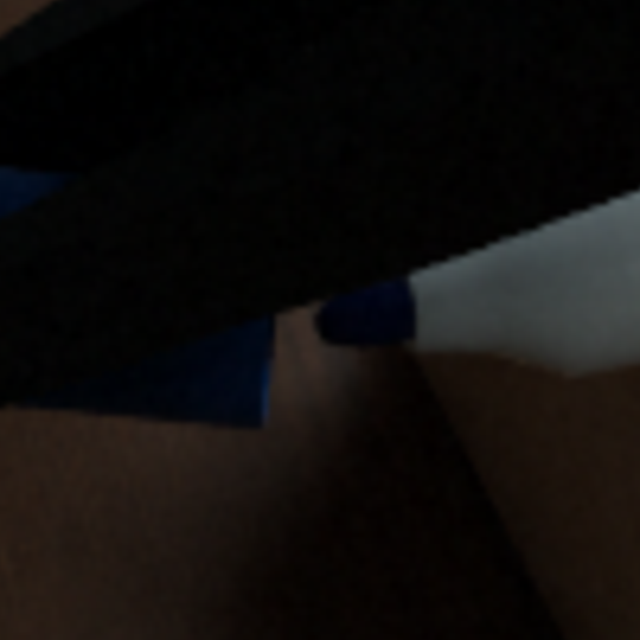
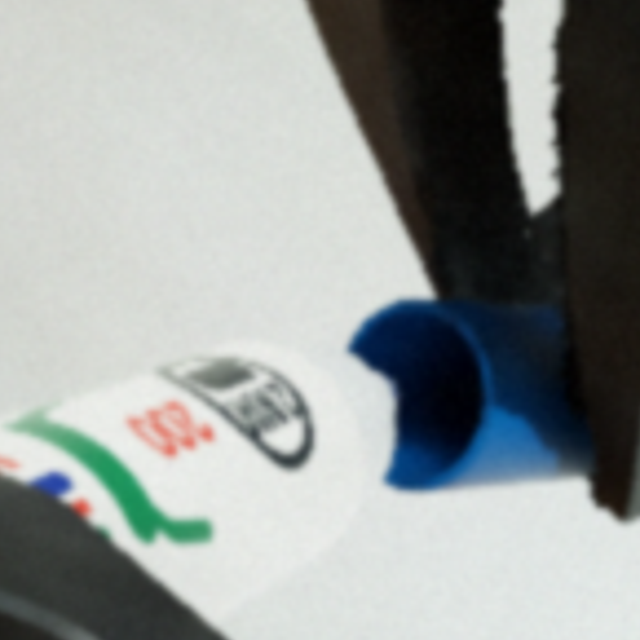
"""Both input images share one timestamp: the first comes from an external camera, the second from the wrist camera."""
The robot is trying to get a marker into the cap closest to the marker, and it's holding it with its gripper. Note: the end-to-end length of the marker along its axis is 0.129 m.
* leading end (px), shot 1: (313, 326)
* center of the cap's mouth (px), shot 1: (272, 314)
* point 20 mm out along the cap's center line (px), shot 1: (566, 341)
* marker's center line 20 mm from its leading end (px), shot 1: (595, 275)
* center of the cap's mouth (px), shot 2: (412, 396)
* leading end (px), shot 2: (384, 391)
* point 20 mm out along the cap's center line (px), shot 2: (254, 397)
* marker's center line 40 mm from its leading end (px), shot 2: (182, 491)
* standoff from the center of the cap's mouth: 3 mm
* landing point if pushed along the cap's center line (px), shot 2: (405, 391)
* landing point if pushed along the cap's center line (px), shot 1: (271, 322)

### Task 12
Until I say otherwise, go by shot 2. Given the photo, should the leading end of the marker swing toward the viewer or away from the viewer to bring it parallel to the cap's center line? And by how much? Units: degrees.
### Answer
toward, 17°

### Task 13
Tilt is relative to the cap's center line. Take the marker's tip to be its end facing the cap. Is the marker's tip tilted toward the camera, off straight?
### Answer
No.

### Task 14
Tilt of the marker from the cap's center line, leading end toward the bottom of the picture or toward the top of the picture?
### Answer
up

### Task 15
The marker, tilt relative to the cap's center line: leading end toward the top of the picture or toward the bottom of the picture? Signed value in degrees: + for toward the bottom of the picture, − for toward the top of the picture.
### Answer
-9

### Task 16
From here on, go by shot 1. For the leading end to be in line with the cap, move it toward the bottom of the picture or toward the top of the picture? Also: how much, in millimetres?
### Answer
up, 1 mm

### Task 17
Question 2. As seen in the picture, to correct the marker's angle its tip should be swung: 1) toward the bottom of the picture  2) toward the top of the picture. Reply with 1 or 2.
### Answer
2

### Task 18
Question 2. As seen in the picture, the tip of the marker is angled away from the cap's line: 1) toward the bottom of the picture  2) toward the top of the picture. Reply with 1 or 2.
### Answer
1
